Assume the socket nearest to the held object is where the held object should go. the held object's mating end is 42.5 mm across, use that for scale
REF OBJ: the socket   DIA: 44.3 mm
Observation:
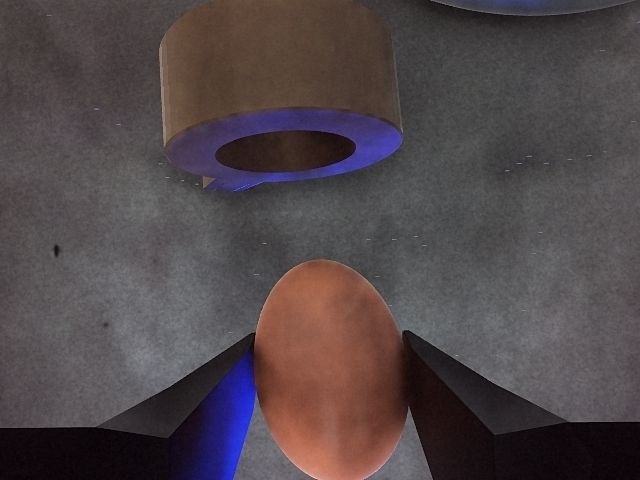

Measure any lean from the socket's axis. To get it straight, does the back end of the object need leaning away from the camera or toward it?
Away from the camera
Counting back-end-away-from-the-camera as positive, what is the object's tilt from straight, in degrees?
-15 degrees
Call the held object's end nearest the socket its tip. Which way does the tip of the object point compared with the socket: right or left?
Left
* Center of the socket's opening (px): x=286, y=154
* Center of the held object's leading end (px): x=312, y=262
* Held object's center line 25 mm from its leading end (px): x=326, y=343
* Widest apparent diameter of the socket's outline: 141 px
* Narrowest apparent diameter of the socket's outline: 41 px
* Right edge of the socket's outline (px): x=355, y=149
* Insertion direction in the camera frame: [-0.08, -0.99, 0.10]
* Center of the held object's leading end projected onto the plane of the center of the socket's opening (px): x=304, y=152
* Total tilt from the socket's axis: 16°
